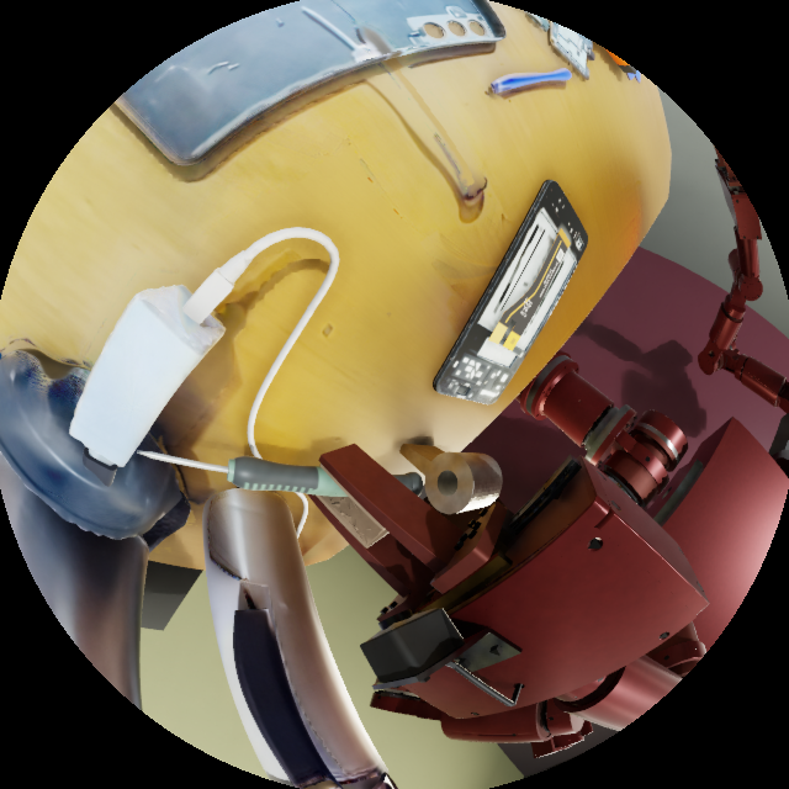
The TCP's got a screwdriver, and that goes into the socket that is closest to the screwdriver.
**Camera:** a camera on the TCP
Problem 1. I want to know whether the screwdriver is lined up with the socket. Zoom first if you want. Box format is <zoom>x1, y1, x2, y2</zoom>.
<zoom>370, 430, 500, 560</zoom>
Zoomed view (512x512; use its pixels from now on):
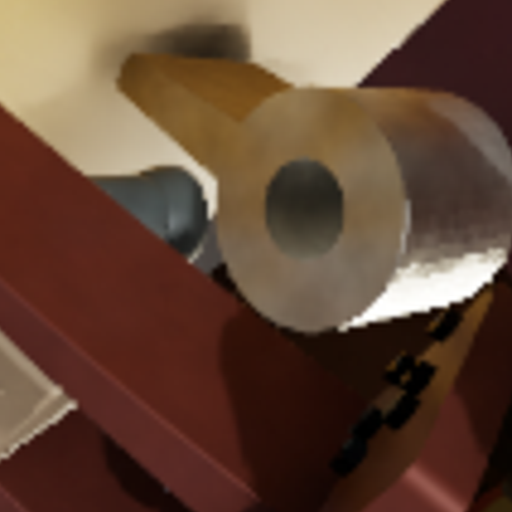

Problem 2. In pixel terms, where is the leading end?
(182, 217)

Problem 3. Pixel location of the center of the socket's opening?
(303, 209)

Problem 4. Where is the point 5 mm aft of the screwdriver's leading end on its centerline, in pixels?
(156, 217)

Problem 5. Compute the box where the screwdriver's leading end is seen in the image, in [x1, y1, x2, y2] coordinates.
[151, 169, 216, 265]

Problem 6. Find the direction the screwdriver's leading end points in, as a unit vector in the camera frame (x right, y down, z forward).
[0.78, 0.22, 0.58]

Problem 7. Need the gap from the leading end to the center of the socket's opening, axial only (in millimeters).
26.6 mm

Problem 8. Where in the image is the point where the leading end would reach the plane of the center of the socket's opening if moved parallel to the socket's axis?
(302, 209)

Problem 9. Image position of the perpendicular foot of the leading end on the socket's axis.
(183, 217)

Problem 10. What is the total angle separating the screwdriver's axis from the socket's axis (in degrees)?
3.1°
